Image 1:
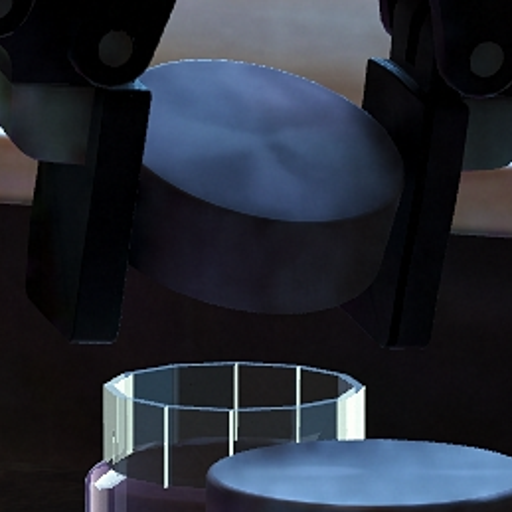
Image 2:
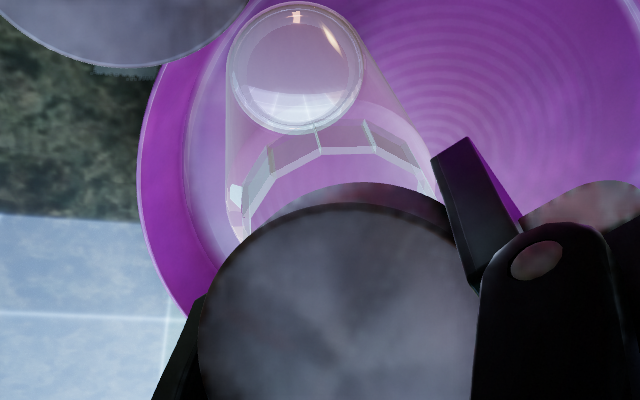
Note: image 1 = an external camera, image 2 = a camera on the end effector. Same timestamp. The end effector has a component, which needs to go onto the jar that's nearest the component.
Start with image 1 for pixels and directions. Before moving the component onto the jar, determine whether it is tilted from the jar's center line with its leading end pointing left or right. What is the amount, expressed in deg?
Left, 13°

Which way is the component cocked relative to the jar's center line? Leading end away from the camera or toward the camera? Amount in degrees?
Away, 23°

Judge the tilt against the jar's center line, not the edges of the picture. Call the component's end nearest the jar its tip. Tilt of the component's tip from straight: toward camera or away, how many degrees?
Away, 23°
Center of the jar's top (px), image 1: [234, 385]
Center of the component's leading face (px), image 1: [233, 227]
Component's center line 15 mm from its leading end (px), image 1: [258, 138]
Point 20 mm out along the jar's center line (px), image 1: [234, 247]
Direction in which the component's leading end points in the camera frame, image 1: [-0.21, 0.81, 0.55]
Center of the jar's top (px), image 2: [342, 235]
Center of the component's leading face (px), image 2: [367, 320]
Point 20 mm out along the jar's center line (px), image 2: [362, 308]
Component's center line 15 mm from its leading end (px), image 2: [352, 366]
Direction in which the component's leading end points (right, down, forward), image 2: [0.20, -0.21, 0.96]
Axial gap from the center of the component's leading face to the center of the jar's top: 22.8 mm
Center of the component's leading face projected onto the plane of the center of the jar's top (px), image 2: [343, 236]
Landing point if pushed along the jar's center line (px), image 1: [233, 385]
